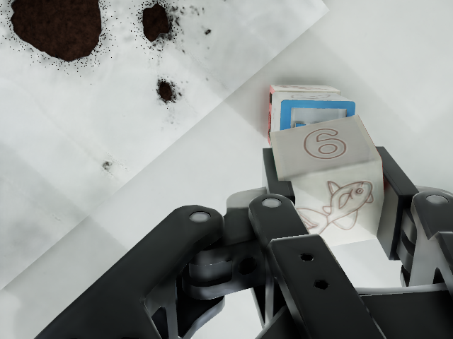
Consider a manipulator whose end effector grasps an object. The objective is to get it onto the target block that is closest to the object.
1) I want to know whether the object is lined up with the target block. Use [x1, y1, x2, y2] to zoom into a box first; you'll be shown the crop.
[230, 40, 430, 240]
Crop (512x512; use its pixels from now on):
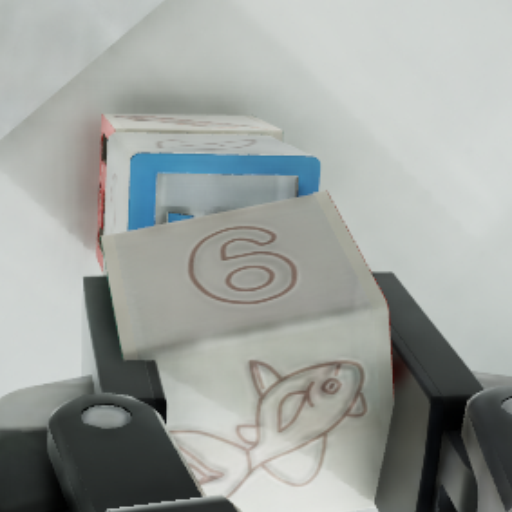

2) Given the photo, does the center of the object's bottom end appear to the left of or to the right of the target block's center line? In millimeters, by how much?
left, 4 mm

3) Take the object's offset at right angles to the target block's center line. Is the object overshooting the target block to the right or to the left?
left

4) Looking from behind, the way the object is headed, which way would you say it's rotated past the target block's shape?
Counterclockwise.

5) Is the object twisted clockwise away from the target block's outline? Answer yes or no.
No

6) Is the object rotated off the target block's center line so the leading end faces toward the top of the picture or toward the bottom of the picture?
up

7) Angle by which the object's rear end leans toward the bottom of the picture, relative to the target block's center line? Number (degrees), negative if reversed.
+17

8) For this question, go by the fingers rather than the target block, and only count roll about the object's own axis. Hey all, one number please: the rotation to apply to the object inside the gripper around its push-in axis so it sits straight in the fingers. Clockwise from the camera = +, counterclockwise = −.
11°

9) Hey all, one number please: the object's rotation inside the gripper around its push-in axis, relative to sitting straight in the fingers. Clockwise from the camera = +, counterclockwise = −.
-11°

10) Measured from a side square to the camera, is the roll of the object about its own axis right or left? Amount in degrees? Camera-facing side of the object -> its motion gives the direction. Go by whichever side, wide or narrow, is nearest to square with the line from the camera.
right, 9°

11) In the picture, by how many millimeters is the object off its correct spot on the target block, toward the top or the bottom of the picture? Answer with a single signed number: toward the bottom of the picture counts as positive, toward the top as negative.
+3 mm
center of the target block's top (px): (220, 247)
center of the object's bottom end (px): (224, 305)
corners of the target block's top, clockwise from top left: (130, 152), (323, 155), (307, 338), (121, 335)
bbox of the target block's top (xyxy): [121, 152, 323, 338]
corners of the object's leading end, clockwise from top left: (99, 233), (325, 187), (341, 371), (134, 410)
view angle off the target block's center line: 16°
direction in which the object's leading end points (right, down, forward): [-0.02, -0.53, 0.85]
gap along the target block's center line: 27 mm
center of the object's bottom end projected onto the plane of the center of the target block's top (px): (192, 264)
